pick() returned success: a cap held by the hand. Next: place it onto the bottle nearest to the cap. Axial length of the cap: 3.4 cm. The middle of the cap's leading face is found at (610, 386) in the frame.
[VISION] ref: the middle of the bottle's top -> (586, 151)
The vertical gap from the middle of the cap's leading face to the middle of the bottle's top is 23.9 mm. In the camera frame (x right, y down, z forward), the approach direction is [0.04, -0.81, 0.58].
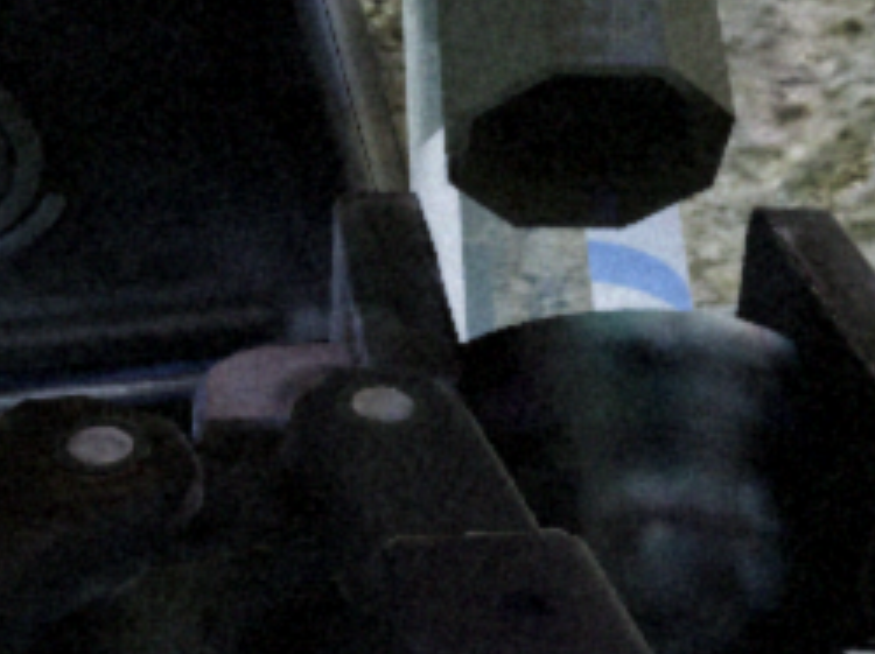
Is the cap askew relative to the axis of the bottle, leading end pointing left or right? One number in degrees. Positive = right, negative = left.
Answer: 1
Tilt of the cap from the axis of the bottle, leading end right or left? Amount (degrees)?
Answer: right, 1°
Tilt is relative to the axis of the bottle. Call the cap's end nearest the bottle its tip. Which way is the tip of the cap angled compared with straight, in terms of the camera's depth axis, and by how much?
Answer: Toward the camera, 8°
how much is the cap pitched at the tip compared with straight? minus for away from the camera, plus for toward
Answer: +8°
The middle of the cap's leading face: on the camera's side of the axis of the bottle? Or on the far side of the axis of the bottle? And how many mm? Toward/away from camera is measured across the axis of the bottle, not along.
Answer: 0.0 mm
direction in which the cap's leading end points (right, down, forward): [0.02, -0.89, 0.46]
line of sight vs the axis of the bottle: 53°
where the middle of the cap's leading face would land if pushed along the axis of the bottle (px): (585, 151)
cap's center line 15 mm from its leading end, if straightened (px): (629, 556)
